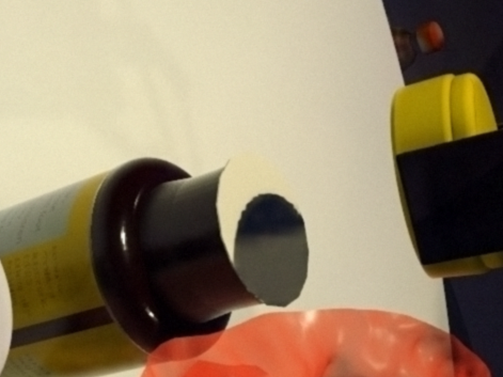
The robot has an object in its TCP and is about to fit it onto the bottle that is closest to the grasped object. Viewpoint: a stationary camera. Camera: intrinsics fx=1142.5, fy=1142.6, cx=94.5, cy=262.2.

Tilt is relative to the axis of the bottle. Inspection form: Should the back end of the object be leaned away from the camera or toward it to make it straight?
The back end should be leaned 12° toward the camera.
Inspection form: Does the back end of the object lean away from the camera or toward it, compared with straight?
The back end leans 12° away from the camera.
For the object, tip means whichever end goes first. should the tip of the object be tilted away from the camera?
yes
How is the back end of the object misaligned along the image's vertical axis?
Tilted down
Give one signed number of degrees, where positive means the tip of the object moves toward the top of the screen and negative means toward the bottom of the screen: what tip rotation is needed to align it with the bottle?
-5
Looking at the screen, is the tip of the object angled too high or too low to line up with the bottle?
Too high
